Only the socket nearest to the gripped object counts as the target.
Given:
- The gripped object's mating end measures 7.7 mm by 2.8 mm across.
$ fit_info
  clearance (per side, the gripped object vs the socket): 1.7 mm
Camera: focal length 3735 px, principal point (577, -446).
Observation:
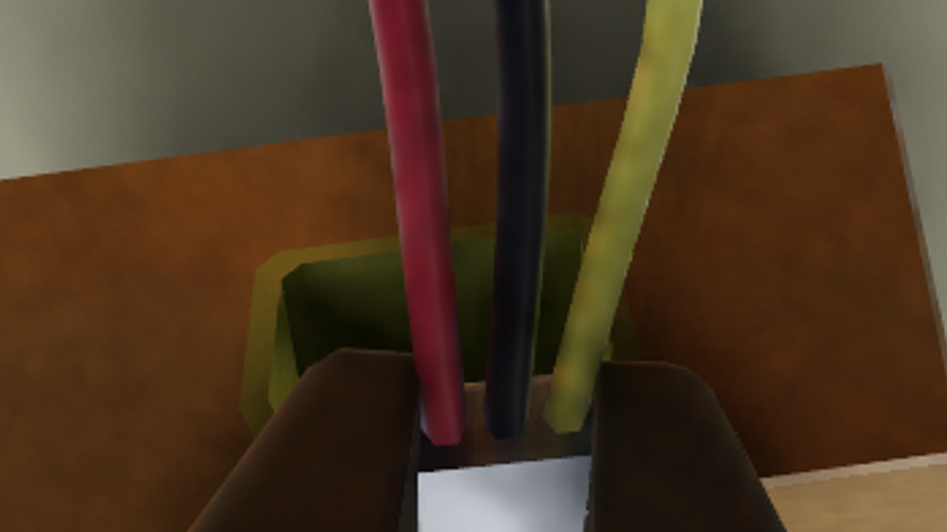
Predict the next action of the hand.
Tilt the gripped object's back end 3.6 degrees left and 3.9 degrees closer to the camera, pivoting on its leading end. Move the gripped object 2 mm left and 6 mm farther from the camera. Then guide it straight in.
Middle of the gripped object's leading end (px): (496, 506)
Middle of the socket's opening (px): (436, 337)
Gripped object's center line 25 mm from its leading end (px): (534, 117)
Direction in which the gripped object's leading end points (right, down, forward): [-0.06, 0.61, 0.79]
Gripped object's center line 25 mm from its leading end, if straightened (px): (478, 180)
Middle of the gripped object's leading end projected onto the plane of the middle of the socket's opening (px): (497, 510)
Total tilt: 5.3 degrees
